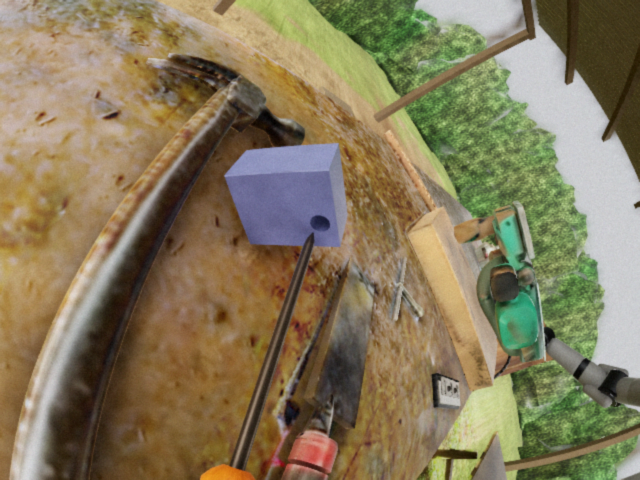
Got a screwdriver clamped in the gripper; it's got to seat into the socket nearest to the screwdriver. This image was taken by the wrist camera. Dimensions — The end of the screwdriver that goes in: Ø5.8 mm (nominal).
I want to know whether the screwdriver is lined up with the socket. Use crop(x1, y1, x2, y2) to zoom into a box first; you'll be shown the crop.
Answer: crop(280, 190, 380, 290)
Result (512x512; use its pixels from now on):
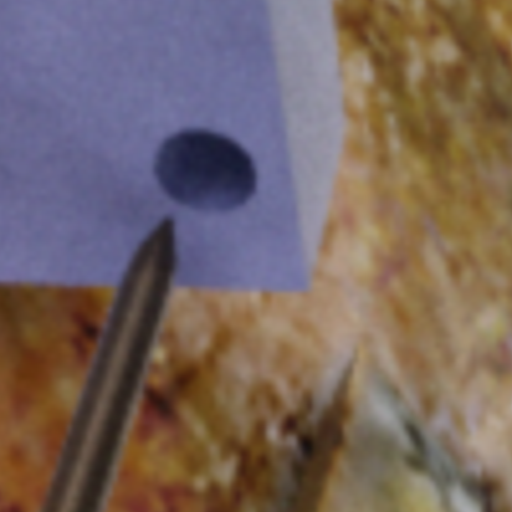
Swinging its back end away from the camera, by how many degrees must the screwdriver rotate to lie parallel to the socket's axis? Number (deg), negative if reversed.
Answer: 0
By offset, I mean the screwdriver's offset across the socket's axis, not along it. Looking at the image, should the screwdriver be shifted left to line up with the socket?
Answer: No
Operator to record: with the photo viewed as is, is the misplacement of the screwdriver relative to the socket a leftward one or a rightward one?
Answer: Leftward
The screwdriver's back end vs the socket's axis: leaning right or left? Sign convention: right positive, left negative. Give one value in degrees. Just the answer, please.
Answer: 0
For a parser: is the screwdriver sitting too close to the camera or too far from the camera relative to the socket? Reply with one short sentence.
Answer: It is too far from the camera.
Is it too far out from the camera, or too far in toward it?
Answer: Too far out from the camera, 8 mm.
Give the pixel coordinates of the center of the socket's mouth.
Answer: (205, 172)
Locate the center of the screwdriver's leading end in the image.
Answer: (168, 219)
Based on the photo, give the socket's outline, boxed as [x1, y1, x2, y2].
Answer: [153, 130, 257, 212]
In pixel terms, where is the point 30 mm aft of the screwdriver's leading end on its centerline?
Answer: (102, 420)
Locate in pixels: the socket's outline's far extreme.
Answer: (192, 209)
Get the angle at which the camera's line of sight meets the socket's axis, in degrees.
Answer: 41°
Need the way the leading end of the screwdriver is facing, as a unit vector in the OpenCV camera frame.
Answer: [0.20, -0.67, 0.72]
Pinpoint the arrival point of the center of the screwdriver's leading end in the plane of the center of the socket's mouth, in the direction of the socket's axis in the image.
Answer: (170, 215)
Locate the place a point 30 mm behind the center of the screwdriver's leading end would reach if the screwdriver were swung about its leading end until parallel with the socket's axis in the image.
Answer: (101, 420)
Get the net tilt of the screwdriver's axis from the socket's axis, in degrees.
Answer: 0°
